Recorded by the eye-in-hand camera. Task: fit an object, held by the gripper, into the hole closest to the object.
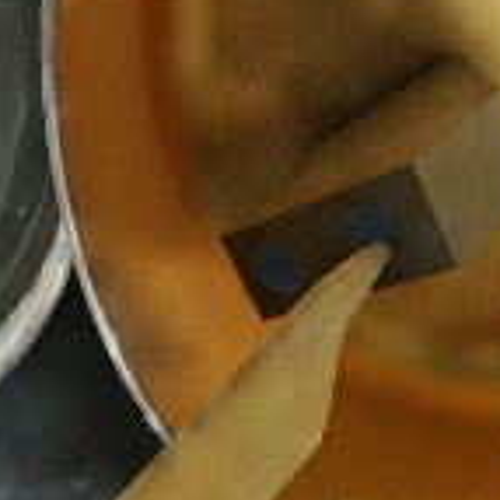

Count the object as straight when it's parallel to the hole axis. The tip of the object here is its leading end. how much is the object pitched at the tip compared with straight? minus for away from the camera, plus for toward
+3.2°
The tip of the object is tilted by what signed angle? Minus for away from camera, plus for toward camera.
+3.2°
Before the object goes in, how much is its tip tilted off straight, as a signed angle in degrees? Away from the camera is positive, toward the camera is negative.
-3.2°
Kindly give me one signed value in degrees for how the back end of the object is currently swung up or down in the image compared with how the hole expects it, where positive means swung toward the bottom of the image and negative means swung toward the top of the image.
+5.6°
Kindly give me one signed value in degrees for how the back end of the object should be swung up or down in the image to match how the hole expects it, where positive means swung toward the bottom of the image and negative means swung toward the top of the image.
-5.6°
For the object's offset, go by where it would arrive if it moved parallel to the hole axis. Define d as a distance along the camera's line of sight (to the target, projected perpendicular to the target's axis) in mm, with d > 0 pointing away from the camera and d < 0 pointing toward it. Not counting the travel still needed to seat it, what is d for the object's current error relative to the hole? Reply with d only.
-4.3
